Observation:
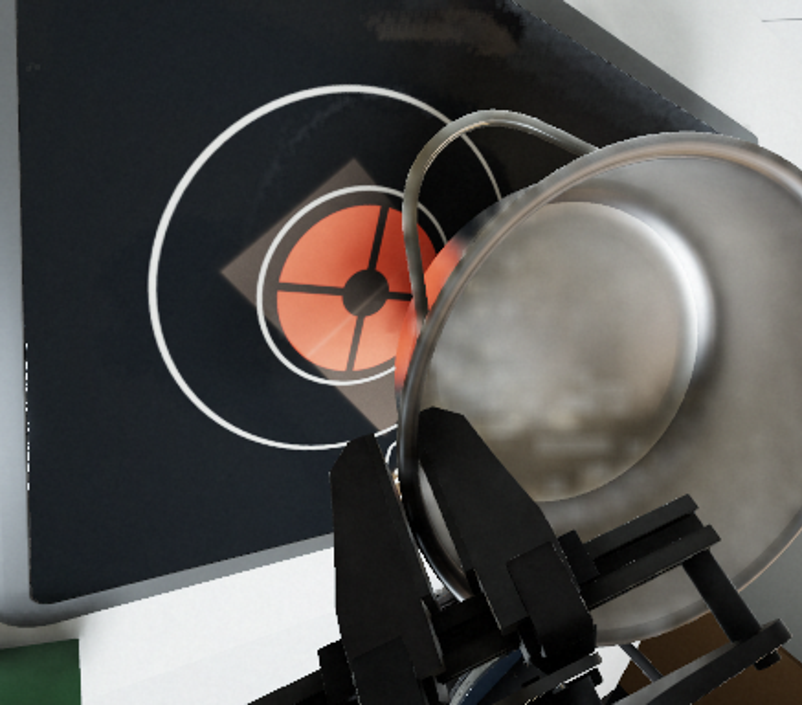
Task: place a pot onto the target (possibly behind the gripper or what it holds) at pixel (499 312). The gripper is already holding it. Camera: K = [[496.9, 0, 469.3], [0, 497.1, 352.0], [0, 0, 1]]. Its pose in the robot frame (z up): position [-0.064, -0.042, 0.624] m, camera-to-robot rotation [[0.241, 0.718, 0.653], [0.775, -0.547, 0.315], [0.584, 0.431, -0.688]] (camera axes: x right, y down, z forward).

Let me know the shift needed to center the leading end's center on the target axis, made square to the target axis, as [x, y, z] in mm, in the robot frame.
[-2.3, 1.9, 0.0]

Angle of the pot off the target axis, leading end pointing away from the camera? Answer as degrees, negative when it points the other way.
24

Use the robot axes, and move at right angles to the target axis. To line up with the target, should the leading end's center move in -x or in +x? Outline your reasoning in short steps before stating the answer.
Move down in the image ≈ -2.8 mm, along [0.54, -0.84, 0.00]
Move away from the camera ≈ -0.9 mm, along [0.84, 0.54, 0.00]
x: -2.8 × 0.54 + -0.9 × 0.84 = -2.3 mm
=> -x

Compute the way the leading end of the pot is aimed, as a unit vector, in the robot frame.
[0.35, 0.22, -0.91]

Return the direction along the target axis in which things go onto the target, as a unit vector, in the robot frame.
[0.00, 0.00, -1.00]

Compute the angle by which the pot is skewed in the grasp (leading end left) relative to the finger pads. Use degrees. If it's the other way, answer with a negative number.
0

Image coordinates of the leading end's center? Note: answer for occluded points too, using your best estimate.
(563, 361)

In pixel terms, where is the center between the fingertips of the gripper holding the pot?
(406, 460)

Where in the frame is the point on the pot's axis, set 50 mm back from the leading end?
(662, 421)

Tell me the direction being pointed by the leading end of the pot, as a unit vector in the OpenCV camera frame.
[-0.28, -0.26, 0.93]

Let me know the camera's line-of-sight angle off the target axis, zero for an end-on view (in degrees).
47°

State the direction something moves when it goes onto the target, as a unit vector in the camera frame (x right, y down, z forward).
[-0.58, -0.43, 0.69]

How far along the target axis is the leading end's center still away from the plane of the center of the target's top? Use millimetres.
34.3 mm

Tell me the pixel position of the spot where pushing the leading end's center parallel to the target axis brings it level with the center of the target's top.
(497, 320)

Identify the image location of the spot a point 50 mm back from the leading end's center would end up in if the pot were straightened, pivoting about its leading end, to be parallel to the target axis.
(704, 449)
